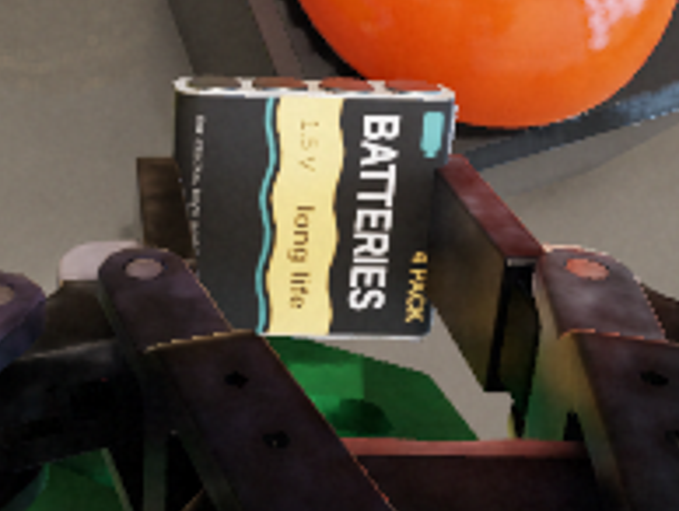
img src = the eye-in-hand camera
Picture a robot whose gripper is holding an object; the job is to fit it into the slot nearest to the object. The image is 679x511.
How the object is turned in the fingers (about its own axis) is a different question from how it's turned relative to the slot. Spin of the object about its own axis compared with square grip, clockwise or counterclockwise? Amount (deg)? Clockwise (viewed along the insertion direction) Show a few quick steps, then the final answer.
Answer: Across its leading end, its midline runs from x=166, y=323 to x=426, y=328
Square in the fingers, that would run from x=166, y=324 to x=426, y=328
So it's rolled about 0°
Answer: 0°
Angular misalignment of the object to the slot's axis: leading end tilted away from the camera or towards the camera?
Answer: away
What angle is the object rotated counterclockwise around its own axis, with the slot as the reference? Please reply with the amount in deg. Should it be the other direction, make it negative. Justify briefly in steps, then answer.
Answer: Across its leading end, its midline runs from x=166, y=323 to x=426, y=328
Matched to the slot, that would run from x=166, y=323 to x=426, y=328
So it's rolled about 0°
Answer: 0
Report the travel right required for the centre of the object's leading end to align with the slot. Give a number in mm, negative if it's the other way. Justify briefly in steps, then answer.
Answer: Leading end at x=296, y=326, slot at x=252, y=404
Gap along the axis ≈ 14.0 mm
Pushed straight in, it lands at x=286, y=402
Its miss has a component of 32.7 px right
Scale that way ≈ 5.88 px/mm
Offset = 32.7 / 5.88 = 5.6 mm
Answer: -5.6
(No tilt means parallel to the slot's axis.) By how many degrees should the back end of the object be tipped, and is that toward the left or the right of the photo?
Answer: 4°, toward the right.
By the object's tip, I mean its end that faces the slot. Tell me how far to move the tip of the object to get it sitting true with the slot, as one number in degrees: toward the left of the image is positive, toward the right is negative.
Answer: 4°
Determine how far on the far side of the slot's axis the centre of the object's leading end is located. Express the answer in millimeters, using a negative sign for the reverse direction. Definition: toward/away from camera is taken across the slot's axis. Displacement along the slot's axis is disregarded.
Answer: 3.4
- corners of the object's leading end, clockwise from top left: x=164, y=309, x=416, y=313, x=436, y=344, x=168, y=339
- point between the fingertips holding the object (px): x=301, y=194
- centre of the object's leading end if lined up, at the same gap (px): x=263, y=327
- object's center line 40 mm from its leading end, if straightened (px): x=327, y=97
